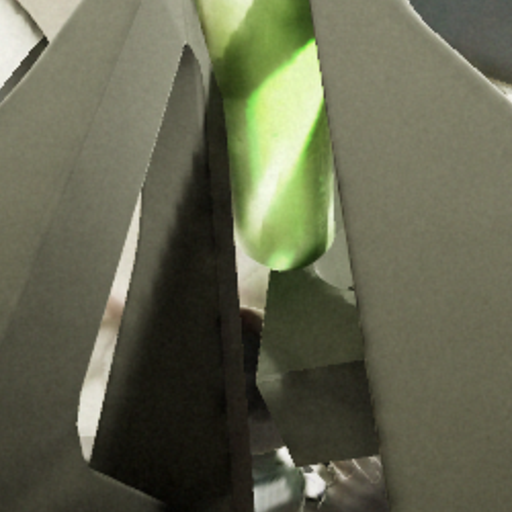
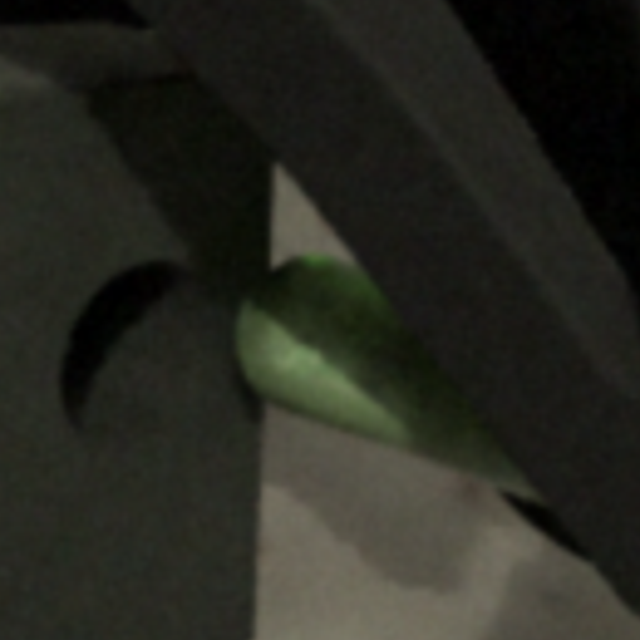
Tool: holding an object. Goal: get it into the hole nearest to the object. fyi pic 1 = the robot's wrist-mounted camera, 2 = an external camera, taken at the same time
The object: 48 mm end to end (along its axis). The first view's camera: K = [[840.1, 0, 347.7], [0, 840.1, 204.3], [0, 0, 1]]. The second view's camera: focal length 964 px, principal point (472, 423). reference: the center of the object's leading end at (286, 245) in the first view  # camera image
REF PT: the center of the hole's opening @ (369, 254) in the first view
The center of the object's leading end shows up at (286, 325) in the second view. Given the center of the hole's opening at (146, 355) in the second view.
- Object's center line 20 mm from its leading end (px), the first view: (277, 147)
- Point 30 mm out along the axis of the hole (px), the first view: (316, 82)
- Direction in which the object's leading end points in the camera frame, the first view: [0.00, 0.68, 0.74]
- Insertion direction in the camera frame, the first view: [0.24, 0.77, 0.59]
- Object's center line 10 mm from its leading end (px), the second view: (364, 348)
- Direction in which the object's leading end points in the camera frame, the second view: [-0.75, -0.25, 0.61]
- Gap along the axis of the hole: 5 mm
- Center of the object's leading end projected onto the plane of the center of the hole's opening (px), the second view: (239, 308)
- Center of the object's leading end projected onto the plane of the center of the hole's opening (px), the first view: (295, 270)

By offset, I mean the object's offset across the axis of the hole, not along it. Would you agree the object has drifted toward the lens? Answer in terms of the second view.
No

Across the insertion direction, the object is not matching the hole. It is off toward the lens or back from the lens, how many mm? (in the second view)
Back from the lens, 9 mm.

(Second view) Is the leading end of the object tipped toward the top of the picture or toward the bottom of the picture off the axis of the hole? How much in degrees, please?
1.7 degrees down

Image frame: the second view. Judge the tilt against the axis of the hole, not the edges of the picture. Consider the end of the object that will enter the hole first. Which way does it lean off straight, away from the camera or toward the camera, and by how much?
Away from the camera, 17.2°

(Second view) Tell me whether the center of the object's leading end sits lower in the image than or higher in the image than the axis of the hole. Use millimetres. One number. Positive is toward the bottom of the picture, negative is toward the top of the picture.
-7

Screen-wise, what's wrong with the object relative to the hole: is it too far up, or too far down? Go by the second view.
It's too far up on the screen.
